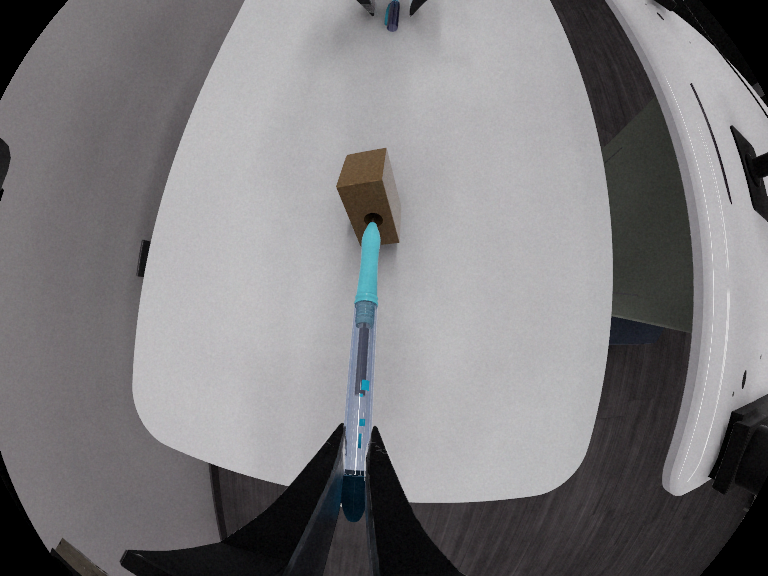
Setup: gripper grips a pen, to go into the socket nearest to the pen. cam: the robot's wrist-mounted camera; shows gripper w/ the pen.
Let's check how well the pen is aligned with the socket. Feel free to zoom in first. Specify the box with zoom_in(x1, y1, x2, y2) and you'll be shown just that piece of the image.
zoom_in(320, 150, 430, 260)
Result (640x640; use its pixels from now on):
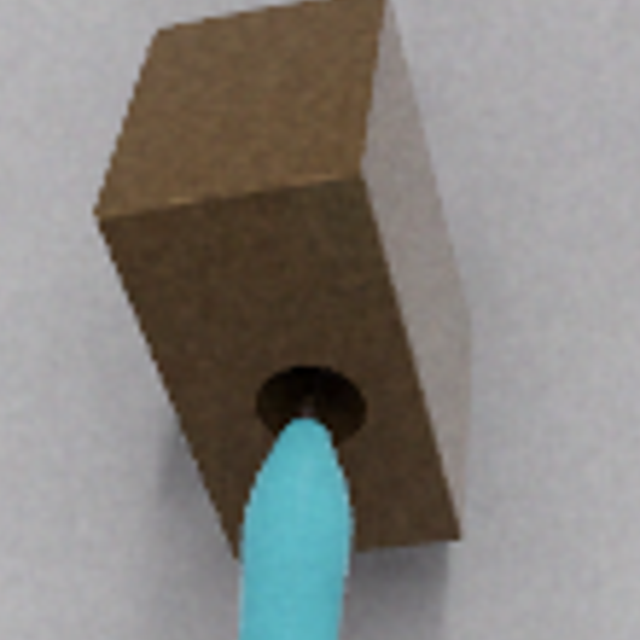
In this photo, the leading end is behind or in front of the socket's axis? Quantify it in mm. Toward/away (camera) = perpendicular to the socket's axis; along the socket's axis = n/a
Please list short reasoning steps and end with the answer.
Leading end at (308, 398), socket at (311, 407)
Gap along the axis ≈ 9.5 mm
Pushed straight in, it lands at (317, 335)
Its miss has a component of 73.1 px toward the viewer
Scale that way ≈ 7.53 px/mm
Offset = 73.1 / 7.53 = 9.7 mm
Final answer: In front, 9.7 mm
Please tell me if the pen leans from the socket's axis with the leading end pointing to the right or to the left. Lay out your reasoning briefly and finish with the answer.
Leading end at (308, 398)
20 mm back along its center line: (294, 556)
If it were straight, that would be at (286, 551)
The difference has a component of 9.5 px to the right
At about 11.62 px/mm, that's 9.5 / 11.62 = 0.8 mm
Its back end leans asin(0.8 / 20) = 2° that way, so its leading end points to the left
Final answer: Left
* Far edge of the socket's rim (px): (305, 447)
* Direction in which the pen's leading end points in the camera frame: [0.03, -0.83, 0.55]
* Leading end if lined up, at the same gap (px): (301, 471)
